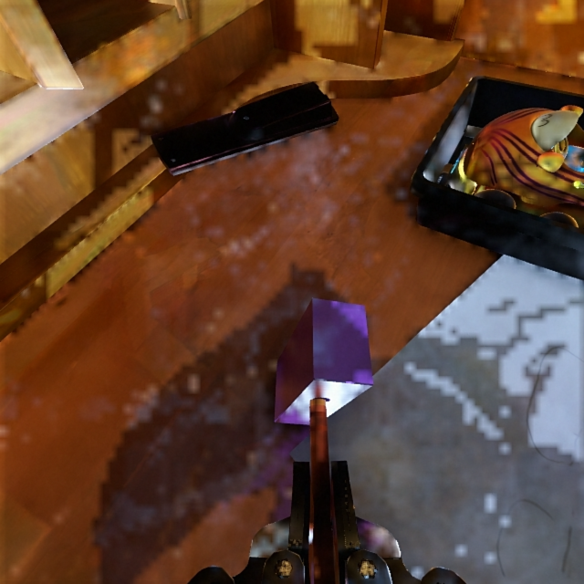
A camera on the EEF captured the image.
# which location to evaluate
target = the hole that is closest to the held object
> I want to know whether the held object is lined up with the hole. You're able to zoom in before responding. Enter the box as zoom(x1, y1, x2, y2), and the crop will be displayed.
zoom(290, 380, 390, 480)
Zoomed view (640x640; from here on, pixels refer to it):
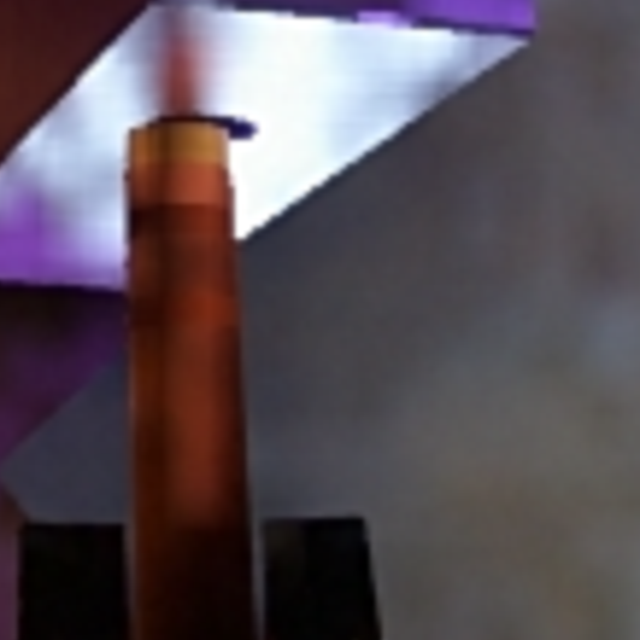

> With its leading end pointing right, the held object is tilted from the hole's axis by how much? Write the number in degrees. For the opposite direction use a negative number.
-1

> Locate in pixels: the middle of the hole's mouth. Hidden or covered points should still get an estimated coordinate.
(199, 130)

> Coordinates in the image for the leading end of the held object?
(176, 132)

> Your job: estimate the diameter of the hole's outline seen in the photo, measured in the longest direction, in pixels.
121

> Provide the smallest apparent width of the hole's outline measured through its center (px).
33

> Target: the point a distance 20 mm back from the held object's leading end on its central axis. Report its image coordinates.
(188, 425)

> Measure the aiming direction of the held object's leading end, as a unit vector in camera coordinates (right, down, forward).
[0.00, -0.85, 0.53]

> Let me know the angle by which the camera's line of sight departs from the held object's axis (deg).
76

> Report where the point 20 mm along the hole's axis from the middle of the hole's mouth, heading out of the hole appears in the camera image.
(206, 421)

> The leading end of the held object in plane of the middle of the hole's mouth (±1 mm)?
Yes

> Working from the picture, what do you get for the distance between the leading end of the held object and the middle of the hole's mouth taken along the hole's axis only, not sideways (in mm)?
0

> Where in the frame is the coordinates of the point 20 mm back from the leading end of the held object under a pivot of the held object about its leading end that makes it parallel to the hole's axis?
(182, 424)

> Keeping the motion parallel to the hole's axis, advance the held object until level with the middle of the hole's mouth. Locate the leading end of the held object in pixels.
(176, 128)
